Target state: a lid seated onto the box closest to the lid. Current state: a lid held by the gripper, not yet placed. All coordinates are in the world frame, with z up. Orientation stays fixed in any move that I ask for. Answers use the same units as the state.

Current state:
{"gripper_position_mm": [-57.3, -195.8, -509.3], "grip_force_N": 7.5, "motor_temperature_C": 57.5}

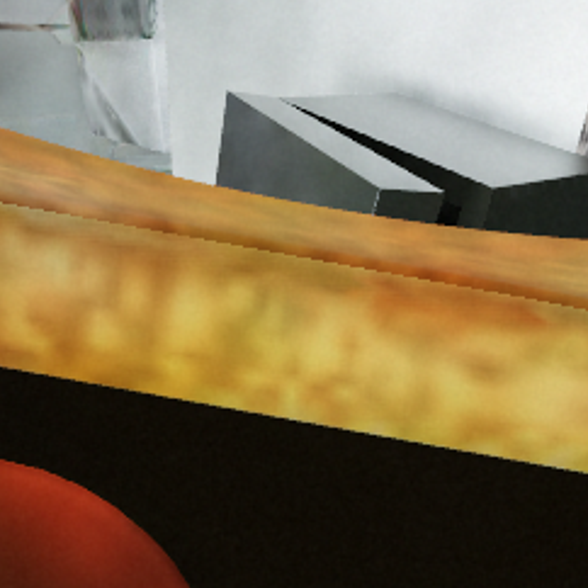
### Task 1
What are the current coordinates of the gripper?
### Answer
[-57.3, -195.8, -509.3]
